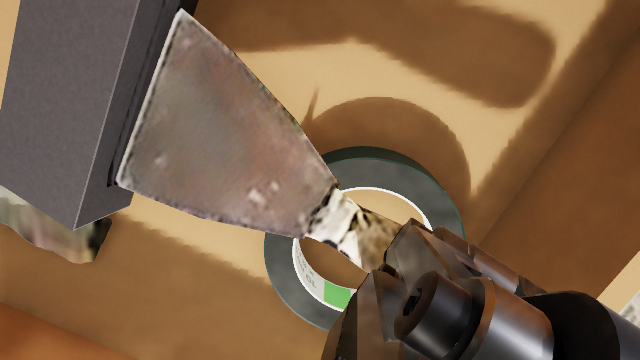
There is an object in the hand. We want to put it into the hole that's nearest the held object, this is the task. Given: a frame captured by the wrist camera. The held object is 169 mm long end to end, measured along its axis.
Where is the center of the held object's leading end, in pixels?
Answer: (142,101)
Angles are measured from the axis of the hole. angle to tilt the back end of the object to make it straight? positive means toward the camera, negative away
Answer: +5°
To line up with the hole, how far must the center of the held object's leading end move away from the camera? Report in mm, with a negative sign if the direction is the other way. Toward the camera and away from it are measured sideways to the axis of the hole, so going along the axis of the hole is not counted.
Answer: -1.9
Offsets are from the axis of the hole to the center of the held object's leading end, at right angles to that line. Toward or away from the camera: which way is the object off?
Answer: Away from the camera
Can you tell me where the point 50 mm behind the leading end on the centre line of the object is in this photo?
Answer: (258,170)
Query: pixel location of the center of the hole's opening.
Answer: (134,99)
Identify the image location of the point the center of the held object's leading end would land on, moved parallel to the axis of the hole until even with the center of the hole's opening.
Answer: (138,99)
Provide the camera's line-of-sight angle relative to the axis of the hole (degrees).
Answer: 57°
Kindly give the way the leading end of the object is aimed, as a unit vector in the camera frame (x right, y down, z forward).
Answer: [-0.86, -0.51, 0.03]
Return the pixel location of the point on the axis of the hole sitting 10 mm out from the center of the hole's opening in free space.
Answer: (156,112)
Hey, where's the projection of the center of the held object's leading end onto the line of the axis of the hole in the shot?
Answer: (139,102)
